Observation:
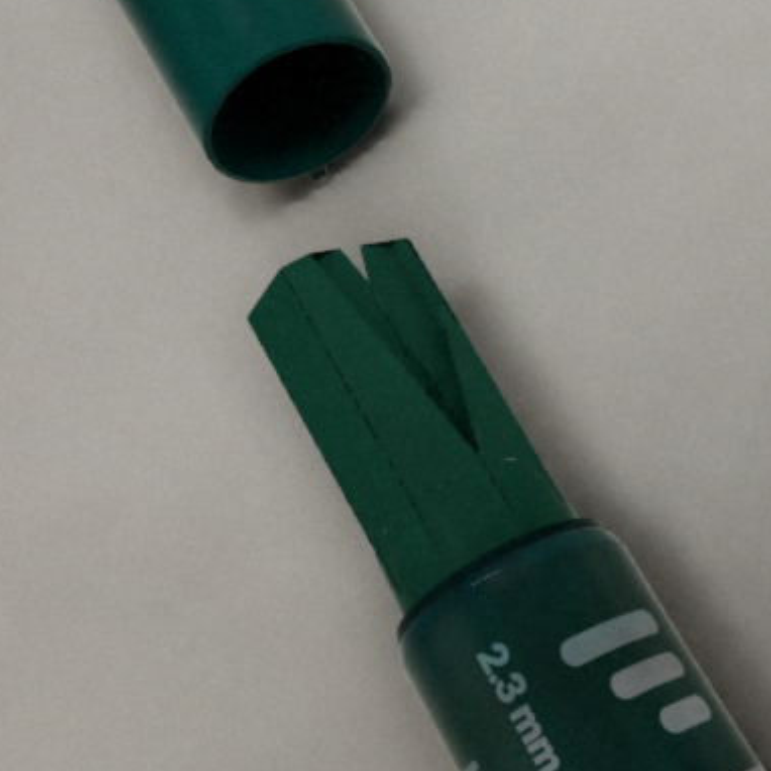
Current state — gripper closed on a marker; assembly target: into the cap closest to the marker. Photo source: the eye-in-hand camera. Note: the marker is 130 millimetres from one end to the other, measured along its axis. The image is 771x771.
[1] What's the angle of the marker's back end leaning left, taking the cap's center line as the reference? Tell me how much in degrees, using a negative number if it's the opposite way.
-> 1

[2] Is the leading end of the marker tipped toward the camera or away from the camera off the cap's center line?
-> Away

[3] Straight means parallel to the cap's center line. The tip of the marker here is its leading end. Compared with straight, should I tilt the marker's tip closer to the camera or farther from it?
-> Closer to the camera.

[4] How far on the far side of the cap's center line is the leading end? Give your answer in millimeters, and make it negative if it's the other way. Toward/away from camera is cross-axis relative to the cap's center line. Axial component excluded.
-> -3

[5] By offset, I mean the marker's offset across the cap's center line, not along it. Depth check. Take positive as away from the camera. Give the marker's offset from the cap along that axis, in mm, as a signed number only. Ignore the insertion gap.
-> -3

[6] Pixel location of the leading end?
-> (336, 293)

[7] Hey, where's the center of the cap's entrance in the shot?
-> (299, 114)

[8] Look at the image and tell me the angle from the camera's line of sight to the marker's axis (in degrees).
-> 61

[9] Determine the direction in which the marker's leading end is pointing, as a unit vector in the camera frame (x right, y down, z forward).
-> [-0.50, -0.84, 0.19]

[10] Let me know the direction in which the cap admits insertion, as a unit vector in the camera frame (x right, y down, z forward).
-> [-0.51, -0.85, 0.14]

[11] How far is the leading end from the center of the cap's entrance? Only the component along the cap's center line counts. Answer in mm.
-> 18 mm

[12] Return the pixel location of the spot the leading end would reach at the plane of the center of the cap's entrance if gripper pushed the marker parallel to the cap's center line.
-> (236, 125)

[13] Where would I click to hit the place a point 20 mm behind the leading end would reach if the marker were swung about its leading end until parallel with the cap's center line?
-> (455, 494)

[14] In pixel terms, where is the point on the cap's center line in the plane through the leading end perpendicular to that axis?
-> (397, 277)
